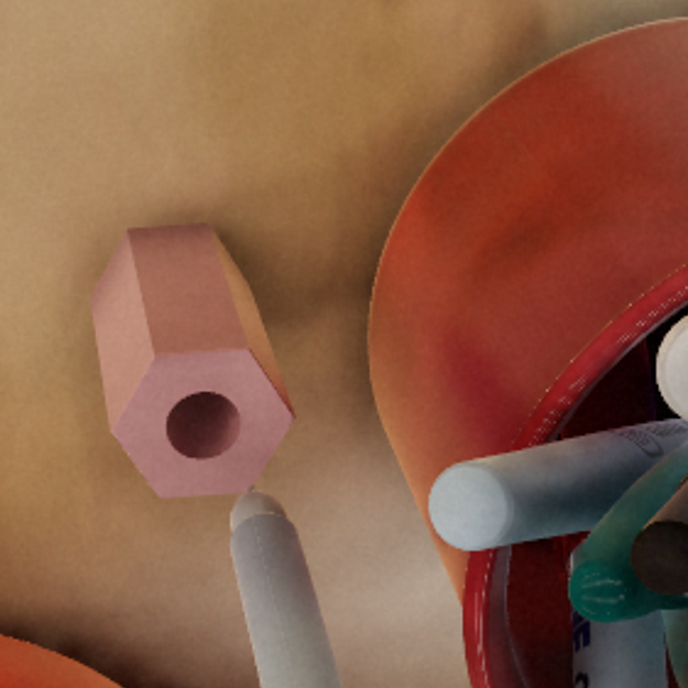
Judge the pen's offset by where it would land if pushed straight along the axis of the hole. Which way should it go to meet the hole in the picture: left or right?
Left
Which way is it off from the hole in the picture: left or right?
Right
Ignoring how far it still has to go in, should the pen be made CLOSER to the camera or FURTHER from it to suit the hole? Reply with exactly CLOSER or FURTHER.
CLOSER
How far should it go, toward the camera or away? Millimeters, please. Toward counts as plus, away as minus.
+8.0 mm
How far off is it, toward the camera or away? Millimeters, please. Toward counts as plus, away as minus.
-8.0 mm
